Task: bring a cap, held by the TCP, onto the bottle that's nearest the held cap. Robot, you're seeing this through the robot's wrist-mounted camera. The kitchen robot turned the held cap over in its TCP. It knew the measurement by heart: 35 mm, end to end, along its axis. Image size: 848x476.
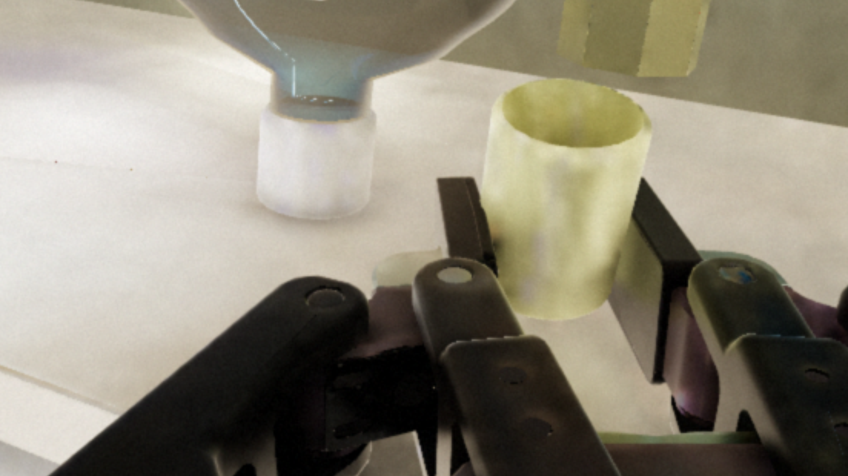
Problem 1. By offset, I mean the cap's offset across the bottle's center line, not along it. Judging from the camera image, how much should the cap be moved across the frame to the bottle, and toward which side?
6.6 mm toward the right
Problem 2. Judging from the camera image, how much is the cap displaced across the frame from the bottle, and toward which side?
6.6 mm toward the left
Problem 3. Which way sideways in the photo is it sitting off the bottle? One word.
left
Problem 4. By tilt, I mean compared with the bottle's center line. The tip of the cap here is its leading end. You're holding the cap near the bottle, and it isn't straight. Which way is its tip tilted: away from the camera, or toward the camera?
toward
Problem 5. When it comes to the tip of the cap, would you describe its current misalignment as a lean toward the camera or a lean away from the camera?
Toward
